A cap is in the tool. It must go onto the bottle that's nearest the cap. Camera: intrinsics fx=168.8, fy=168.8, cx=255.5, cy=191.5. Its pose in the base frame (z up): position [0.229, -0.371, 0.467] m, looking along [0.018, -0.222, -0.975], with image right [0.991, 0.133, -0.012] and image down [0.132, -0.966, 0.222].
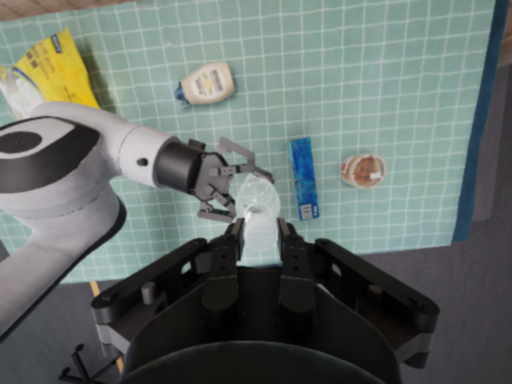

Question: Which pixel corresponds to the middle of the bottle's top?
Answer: [257, 220]
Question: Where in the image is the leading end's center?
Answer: [260, 229]
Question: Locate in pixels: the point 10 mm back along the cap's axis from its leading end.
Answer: [260, 234]
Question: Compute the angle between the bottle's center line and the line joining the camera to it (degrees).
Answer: 22 degrees
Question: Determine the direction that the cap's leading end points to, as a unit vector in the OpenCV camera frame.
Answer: [0.03, -0.22, 0.98]
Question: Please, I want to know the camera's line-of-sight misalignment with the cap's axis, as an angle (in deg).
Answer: 25 degrees
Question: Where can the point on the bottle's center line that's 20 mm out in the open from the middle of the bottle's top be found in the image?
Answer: [257, 228]
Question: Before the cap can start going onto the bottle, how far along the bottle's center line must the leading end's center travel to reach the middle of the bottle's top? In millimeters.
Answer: Can't tell exactly from this far: probably 8 to 27 mm. A closer look would settle it.
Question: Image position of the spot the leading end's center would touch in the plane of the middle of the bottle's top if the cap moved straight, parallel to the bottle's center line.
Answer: [260, 222]
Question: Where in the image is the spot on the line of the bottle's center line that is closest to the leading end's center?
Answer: [257, 227]
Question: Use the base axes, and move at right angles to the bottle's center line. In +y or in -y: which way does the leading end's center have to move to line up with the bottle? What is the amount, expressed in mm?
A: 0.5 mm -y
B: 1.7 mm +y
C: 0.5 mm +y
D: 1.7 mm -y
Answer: B
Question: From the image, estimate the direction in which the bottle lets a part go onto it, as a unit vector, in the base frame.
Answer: [0.00, 0.00, -1.00]
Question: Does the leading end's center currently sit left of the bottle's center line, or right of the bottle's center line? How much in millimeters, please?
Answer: right, 2.5 mm
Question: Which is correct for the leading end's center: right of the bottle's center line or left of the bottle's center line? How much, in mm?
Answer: right, 2.5 mm
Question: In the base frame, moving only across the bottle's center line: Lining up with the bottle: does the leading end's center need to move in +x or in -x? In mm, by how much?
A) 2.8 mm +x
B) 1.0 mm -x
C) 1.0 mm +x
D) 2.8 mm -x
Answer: D
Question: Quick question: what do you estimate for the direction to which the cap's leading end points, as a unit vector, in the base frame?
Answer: [0.01, 0.00, -1.00]
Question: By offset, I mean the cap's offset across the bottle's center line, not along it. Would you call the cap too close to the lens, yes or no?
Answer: No
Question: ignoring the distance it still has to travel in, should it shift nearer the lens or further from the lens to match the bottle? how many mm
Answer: nearer the lens, 2.1 mm
